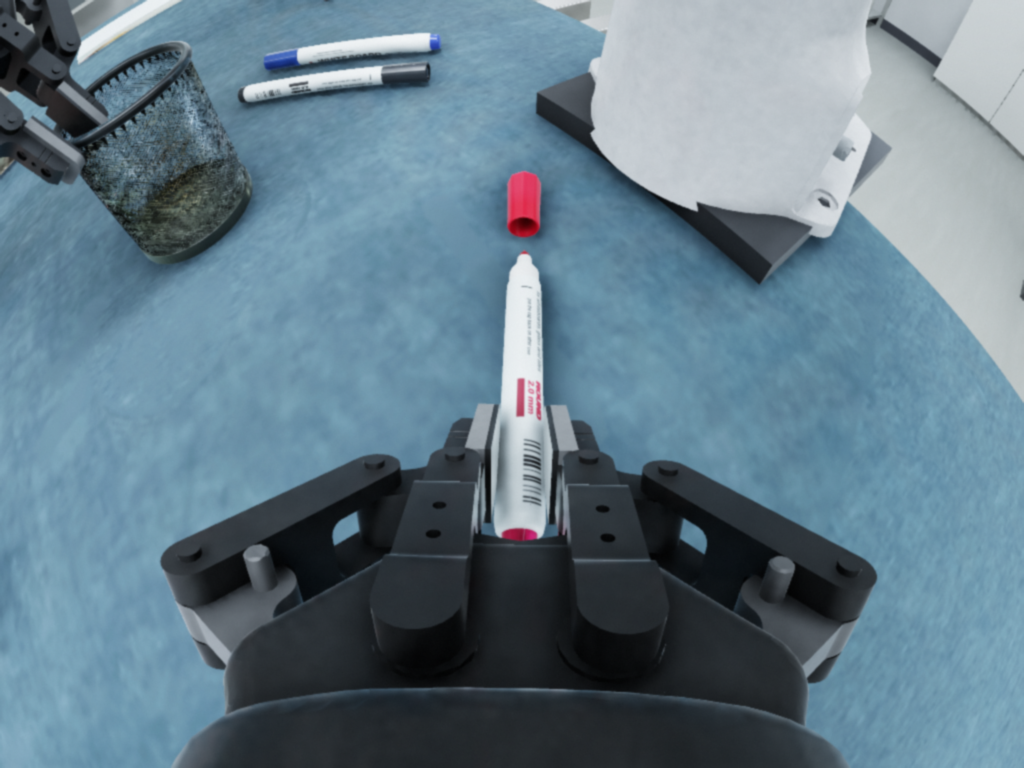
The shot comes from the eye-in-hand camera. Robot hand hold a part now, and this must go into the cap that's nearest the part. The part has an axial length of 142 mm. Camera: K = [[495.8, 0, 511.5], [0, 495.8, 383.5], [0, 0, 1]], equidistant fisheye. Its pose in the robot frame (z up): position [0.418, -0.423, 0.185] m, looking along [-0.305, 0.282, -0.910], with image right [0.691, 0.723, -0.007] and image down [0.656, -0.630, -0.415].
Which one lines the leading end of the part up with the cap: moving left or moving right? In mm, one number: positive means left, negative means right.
0.7
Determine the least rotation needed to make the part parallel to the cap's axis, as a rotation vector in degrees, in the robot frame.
[10, 10, 0]
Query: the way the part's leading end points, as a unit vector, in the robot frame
[-0.68, 0.69, -0.25]
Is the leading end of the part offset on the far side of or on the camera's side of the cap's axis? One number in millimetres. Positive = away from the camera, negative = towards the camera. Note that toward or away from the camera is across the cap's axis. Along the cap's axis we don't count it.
3.0
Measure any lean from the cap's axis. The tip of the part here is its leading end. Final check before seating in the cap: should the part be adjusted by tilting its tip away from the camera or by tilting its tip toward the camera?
It should be adjusted by tilting its tip 14° toward the camera.
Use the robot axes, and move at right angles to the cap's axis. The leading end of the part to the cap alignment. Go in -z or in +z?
+z
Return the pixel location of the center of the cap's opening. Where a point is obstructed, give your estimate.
(523, 227)
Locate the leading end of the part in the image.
(524, 251)
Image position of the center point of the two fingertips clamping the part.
(521, 441)
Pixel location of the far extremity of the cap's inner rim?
(523, 236)
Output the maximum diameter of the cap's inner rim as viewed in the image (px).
28
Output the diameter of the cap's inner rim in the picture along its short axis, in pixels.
19
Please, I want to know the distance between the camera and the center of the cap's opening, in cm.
24.0 cm
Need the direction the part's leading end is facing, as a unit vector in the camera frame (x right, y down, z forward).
[0.03, -0.78, 0.63]
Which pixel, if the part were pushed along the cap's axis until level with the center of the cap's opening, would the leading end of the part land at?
(524, 231)
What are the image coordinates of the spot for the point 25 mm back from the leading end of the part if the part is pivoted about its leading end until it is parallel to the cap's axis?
(523, 295)
